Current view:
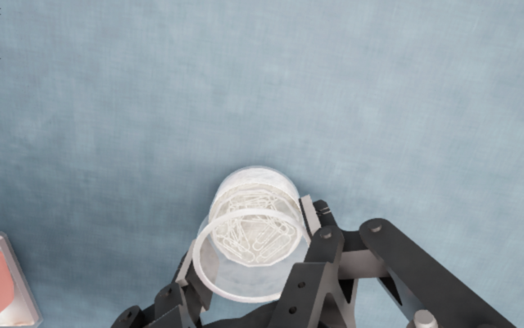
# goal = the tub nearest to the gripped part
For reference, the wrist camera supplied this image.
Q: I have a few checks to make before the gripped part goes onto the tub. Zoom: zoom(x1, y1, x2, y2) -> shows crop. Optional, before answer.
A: zoom(160, 138, 350, 328)
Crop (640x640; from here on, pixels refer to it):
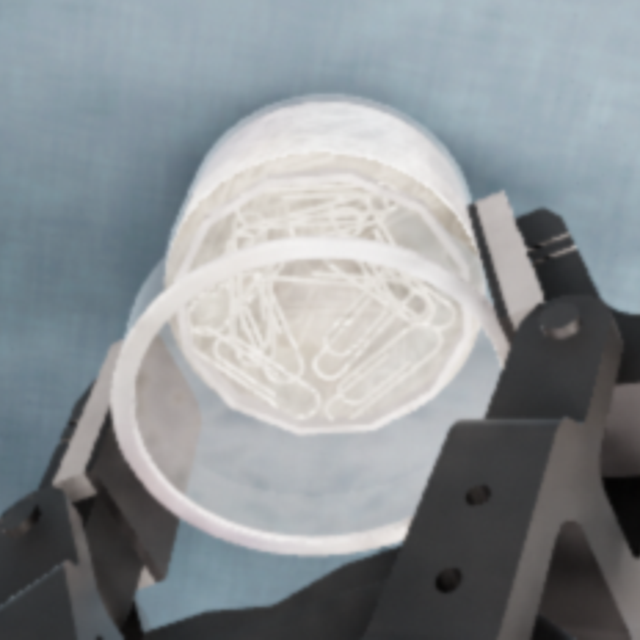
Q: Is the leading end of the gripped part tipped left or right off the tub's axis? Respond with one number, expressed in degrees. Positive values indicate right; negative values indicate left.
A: -4
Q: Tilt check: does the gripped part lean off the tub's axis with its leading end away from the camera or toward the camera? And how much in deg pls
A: Toward, 6°
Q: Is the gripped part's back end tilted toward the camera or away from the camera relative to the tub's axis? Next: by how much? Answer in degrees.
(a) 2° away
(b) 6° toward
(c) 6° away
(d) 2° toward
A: c
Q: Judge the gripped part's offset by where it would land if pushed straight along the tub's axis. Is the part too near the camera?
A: Yes
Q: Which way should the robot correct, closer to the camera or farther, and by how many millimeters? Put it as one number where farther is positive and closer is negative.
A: +3.3 mm
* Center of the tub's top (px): x=323, y=311
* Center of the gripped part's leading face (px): x=319, y=357
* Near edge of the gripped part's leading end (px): x=334, y=193
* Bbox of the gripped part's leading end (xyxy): [126, 193, 509, 495]
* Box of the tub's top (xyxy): [172, 174, 472, 434]
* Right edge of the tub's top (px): x=474, y=324
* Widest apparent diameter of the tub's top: 303 px
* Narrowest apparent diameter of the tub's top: 259 px
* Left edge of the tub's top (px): x=171, y=299
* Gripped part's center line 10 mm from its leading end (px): x=320, y=403
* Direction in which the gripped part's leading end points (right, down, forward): [-0.04, -0.42, 0.91]
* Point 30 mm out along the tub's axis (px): x=313, y=423
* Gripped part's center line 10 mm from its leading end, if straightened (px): x=316, y=398
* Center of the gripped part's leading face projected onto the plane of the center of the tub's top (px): x=324, y=295
